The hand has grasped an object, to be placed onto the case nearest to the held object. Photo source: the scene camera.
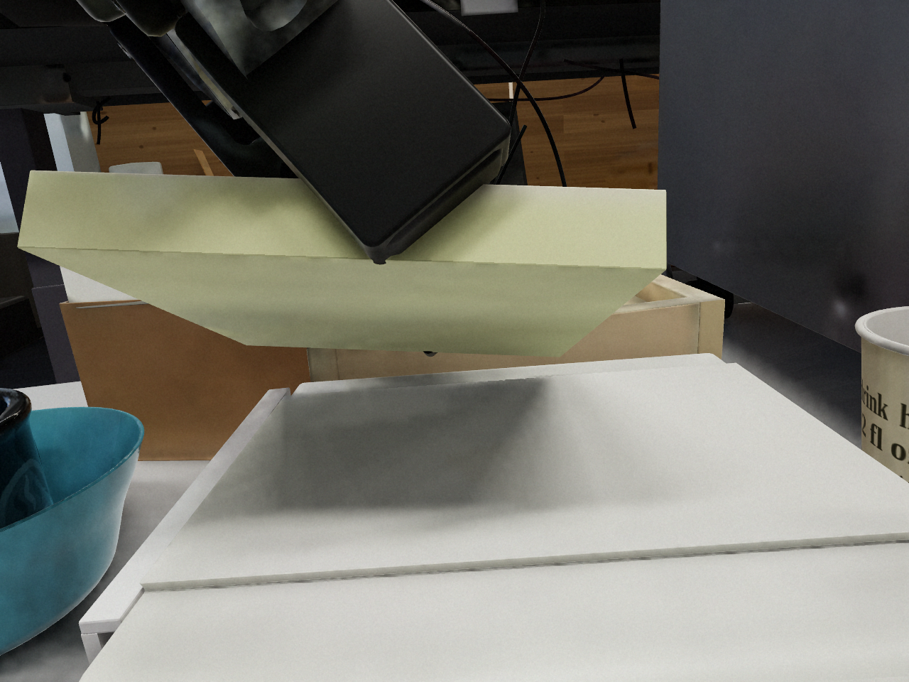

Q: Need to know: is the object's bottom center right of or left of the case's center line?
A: left
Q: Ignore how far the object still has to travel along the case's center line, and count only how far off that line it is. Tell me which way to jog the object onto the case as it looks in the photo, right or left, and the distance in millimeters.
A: Right, 22.1 millimeters
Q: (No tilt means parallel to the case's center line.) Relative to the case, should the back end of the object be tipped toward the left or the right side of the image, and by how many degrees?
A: Toward the left side, 7 degrees
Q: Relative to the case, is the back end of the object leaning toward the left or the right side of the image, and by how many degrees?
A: Toward the right side, 7 degrees
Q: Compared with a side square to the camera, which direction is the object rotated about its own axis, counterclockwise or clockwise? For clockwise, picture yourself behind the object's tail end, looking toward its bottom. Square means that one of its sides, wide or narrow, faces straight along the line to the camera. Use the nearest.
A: clockwise
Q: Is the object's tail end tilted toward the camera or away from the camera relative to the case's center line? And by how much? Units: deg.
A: away, 25°
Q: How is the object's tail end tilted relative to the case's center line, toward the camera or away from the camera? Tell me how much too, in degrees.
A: away, 25°
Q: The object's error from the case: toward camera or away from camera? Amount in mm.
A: Toward camera, 3.6 mm.
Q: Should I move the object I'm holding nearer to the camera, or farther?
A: I should move it farther.
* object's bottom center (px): (381, 321)
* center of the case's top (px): (507, 435)
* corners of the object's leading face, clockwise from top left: (13, 246), (667, 270), (559, 357), (246, 345)
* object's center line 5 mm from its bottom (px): (382, 294)
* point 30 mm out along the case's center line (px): (499, 286)
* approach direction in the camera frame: [0.07, 0.96, 0.27]
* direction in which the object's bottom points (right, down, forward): [-0.04, 0.99, -0.16]
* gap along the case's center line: 26.0 mm
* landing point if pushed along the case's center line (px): (395, 452)
